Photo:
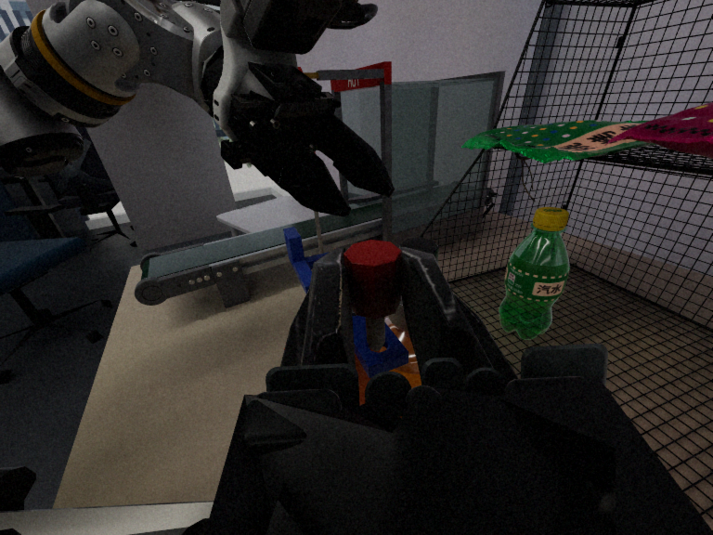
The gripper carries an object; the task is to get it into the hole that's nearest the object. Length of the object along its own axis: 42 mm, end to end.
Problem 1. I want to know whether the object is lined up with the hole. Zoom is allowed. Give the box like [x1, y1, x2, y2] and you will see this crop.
[270, 250, 430, 410]
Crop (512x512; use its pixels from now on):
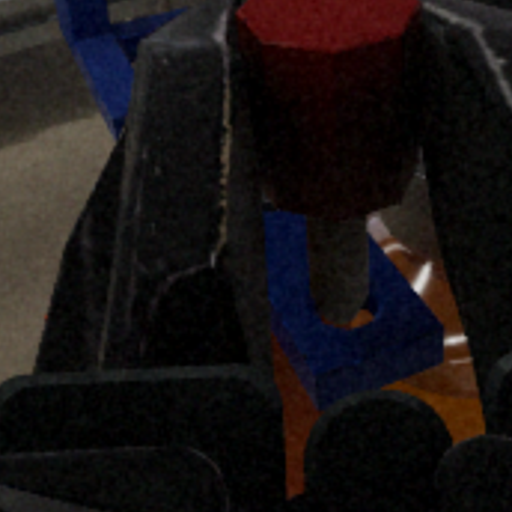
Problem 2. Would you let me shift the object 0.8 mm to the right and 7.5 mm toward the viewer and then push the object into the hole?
No. That move goes the wrong way. Move the object 0.8 mm to the right and 7.5 mm away from the viewer. Then slide it straight in.
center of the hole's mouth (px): [346, 299]
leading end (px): [340, 312]
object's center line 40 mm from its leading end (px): [329, 22]
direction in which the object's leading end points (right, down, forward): [0.06, 0.86, 0.50]
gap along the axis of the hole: 5.1 mm
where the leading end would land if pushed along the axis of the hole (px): [341, 343]
